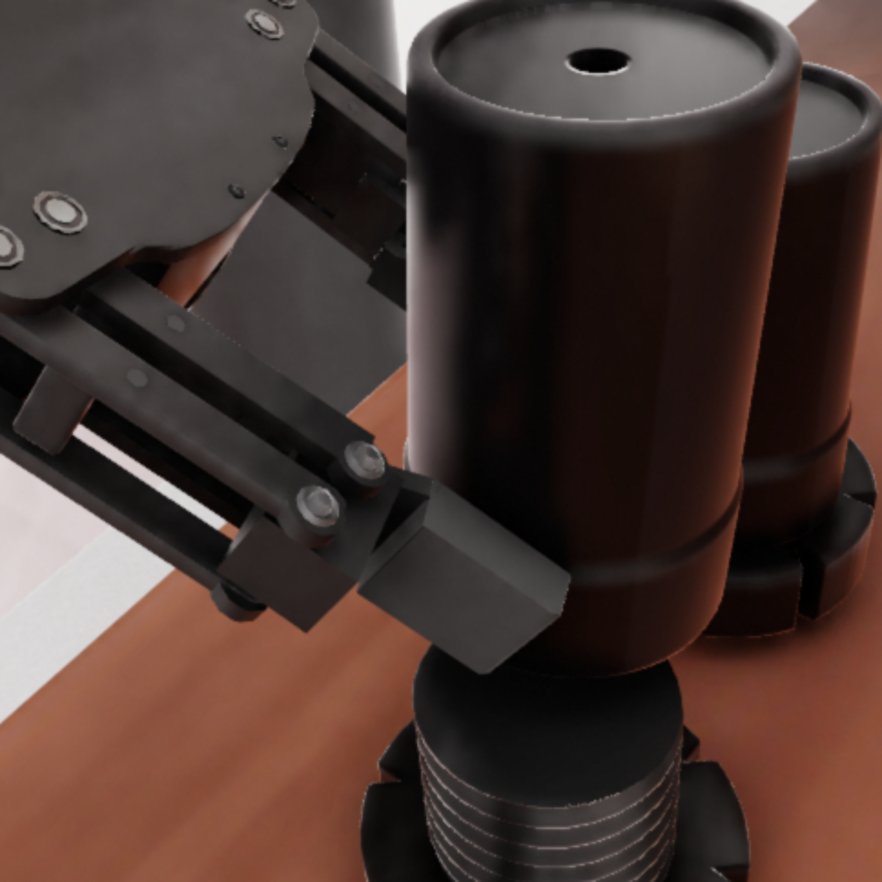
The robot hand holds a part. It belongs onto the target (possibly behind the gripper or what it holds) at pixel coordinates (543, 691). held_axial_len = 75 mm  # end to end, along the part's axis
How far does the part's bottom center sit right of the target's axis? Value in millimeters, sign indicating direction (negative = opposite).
2.8
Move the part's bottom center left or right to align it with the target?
left
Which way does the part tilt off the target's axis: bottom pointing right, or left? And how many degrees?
3 degrees left
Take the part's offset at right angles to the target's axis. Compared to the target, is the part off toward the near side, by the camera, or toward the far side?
Toward the far side, 16.9 mm.
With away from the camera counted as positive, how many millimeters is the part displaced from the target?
16.9 mm
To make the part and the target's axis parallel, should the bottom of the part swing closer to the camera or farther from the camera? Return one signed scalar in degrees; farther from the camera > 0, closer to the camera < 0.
0
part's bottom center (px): (562, 557)
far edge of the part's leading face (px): (558, 455)
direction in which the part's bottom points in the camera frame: [0.08, 0.79, 0.60]
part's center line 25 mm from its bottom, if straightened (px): (559, 417)
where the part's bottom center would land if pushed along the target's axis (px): (562, 597)
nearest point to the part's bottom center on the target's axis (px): (542, 651)
